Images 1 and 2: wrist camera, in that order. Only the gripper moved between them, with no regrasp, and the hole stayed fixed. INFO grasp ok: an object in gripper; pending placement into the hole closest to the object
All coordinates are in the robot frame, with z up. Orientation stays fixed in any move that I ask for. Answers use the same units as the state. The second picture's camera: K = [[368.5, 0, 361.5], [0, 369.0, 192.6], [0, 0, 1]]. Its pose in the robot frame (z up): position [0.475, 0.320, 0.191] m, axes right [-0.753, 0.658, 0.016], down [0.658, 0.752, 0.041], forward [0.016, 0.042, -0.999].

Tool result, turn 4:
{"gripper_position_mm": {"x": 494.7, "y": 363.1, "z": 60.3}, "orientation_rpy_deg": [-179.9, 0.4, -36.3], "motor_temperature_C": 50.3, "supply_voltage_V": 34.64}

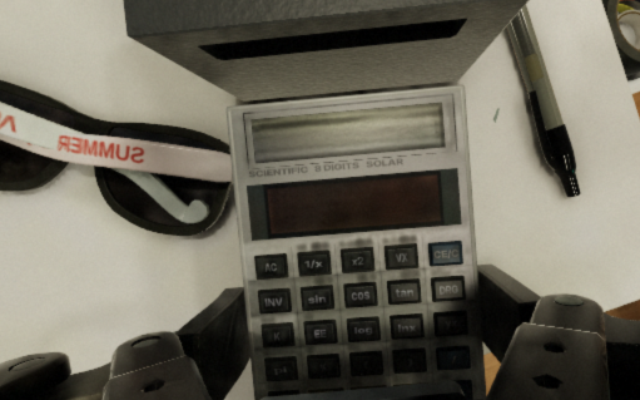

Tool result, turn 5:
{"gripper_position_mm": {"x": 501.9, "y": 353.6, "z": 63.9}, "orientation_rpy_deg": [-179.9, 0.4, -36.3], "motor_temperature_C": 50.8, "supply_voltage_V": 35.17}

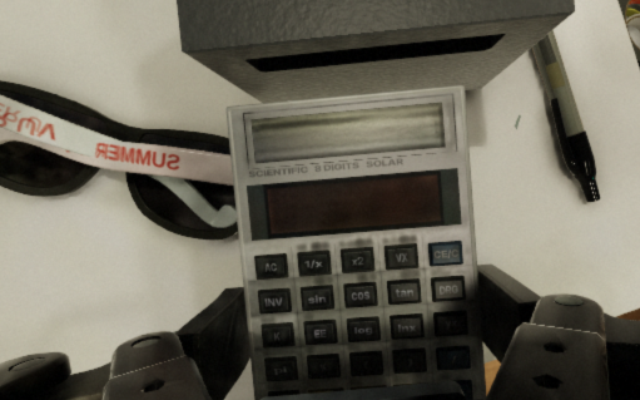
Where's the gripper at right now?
{"x": 501.9, "y": 353.6, "z": 63.9}

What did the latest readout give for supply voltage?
35.17 V

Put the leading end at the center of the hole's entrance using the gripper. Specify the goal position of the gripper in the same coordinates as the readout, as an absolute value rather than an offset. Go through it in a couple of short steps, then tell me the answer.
Now at {"x": 501.9, "y": 353.6, "z": 63.9}
Move by {"x": -14.5, "y": -3.6, "z": 3.3}
x: 501.9 - 14.5 = 487.4
y: 353.6 - 3.6 = 350.0
z: 63.9 + 3.3 = 67.2
=> {"x": 487.4, "y": 350.0, "z": 67.2}

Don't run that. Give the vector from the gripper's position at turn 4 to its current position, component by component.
{"x": 7.2, "y": -9.5, "z": 3.6}
